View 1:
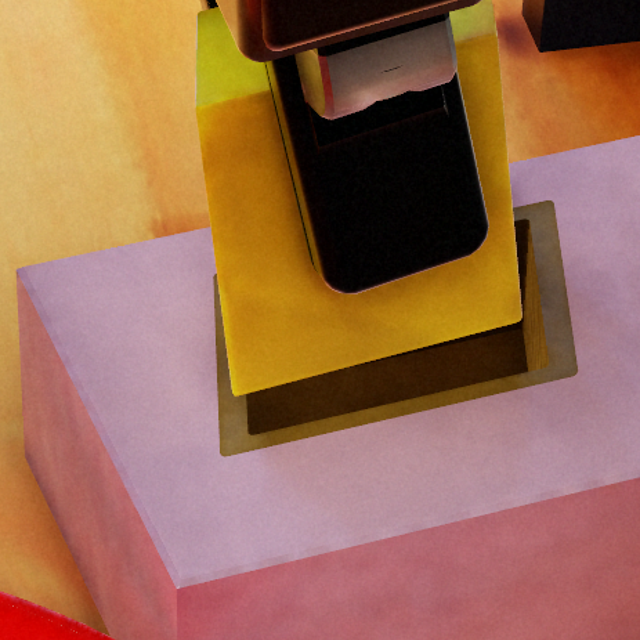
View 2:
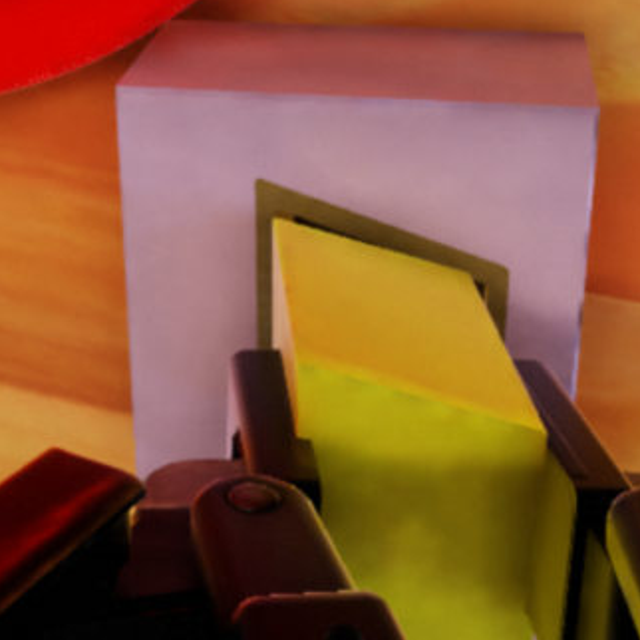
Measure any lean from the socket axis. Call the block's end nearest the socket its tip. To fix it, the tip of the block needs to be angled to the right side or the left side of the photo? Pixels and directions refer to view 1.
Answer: It needs to be angled to the left side.
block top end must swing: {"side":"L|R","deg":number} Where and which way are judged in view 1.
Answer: {"side":"R","deg":7}
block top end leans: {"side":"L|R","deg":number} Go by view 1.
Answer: {"side":"L","deg":7}
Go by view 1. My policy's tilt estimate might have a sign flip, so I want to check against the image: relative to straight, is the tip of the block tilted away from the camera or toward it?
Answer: The tip is tilted toward the camera.
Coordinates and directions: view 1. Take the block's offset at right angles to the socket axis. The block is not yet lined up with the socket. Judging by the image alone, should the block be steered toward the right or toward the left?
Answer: Toward the right
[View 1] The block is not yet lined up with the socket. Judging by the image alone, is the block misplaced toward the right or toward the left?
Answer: Toward the left
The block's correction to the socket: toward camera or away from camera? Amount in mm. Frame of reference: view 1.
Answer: Away from camera, 2 mm.
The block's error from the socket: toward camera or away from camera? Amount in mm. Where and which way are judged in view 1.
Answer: Toward camera, 2 mm.
